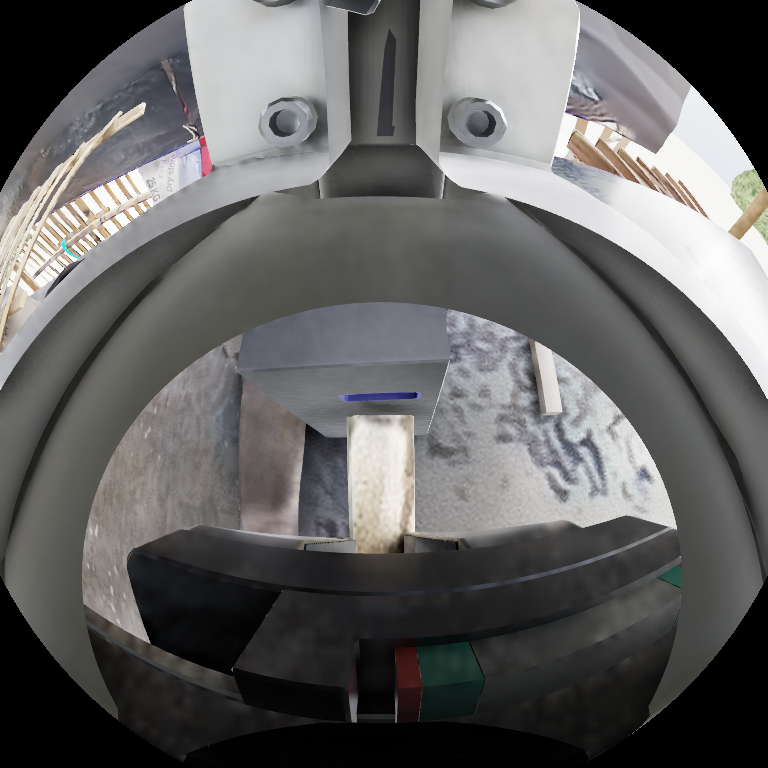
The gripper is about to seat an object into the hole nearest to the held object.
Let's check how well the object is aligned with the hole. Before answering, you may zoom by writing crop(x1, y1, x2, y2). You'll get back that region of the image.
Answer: crop(290, 330, 580, 620)
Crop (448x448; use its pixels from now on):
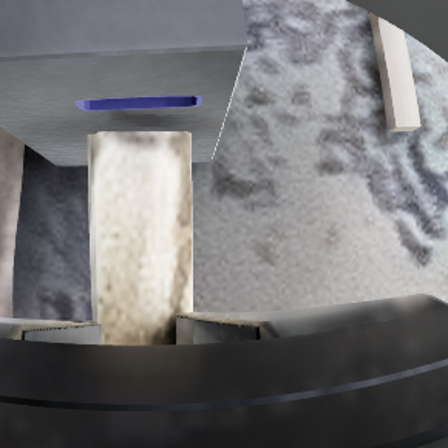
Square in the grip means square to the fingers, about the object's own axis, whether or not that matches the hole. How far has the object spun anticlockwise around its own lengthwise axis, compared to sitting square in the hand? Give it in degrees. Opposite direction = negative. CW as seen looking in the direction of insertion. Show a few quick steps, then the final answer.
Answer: Across its leading end, its midline runs from (89, 132) to (187, 131)
Square in the fingers, that would run from (88, 132) to (191, 131)
So it's rolled about 18° clockwise
=> -18
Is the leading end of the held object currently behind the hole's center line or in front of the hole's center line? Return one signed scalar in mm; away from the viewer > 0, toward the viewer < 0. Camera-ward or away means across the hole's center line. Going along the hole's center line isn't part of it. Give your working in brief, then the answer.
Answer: Leading end at (140, 132), hole at (138, 103)
Gap along the axis ≈ 3.8 mm
Pushed straight in, it lands at (140, 115)
Its miss has a component of 12.0 px away from the viewer
Scale that way ≈ 1.44 px/mm
Offset = 12.0 / 1.44 = 8.3 mm
=> 8.3
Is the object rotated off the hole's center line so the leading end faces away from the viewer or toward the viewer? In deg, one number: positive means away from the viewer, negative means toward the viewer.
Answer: -13
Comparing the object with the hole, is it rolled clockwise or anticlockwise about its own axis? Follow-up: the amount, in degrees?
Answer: 23° clockwise
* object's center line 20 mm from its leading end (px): (141, 225)
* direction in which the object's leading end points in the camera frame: [-0.02, -0.99, 0.14]
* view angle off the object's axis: 88°
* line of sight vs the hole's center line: 72°
